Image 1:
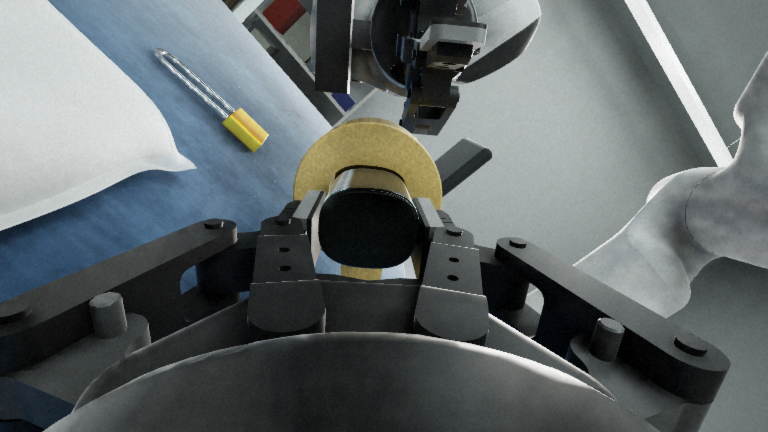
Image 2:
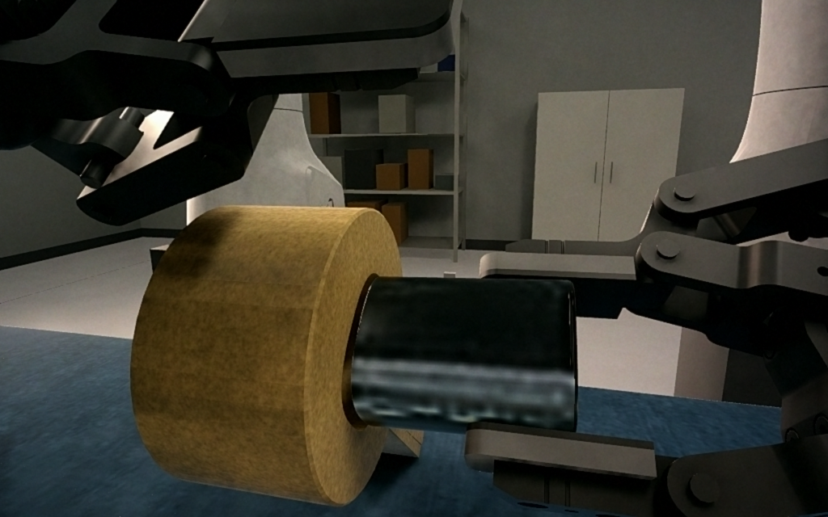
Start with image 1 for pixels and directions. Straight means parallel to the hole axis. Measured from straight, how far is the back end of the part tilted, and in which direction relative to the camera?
3°, toward the camera
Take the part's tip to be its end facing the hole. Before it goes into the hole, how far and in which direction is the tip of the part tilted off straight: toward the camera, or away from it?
3° away from the camera
